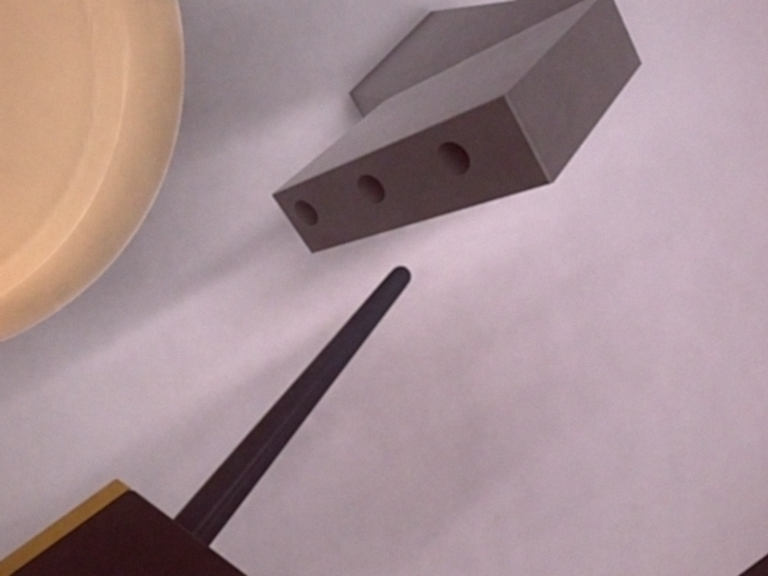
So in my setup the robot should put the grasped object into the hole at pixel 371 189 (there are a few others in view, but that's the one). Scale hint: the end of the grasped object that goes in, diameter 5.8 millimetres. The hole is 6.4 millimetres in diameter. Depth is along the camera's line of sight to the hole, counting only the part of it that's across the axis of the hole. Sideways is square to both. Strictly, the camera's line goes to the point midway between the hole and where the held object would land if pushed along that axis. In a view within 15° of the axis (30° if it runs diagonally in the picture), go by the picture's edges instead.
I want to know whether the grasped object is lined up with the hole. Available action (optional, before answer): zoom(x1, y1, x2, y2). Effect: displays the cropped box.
zoom(290, 130, 530, 370)
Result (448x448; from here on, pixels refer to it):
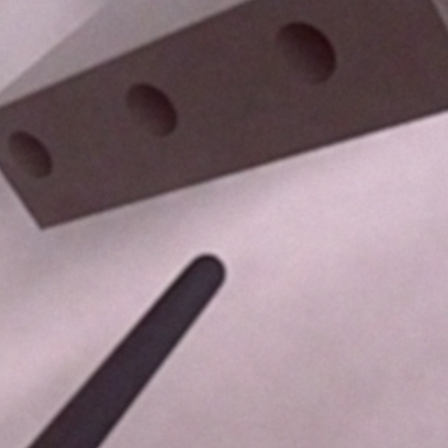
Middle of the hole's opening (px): (151, 110)
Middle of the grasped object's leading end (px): (216, 261)
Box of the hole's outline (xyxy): [125, 82, 177, 136]
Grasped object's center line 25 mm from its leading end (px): (86, 420)
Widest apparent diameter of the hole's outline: 62 px
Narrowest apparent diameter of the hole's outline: 41 px
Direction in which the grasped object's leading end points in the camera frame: [0.54, -0.65, 0.54]
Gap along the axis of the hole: 1 mm
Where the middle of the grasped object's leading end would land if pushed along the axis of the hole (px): (219, 258)
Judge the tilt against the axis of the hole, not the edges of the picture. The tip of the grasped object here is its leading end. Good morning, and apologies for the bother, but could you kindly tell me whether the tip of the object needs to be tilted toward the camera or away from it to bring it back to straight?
Away
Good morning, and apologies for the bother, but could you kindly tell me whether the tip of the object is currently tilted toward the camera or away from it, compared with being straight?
Toward
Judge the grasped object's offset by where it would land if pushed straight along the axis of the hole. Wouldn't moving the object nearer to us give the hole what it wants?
Yes
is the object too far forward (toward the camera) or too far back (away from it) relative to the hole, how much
too far back, 10 mm
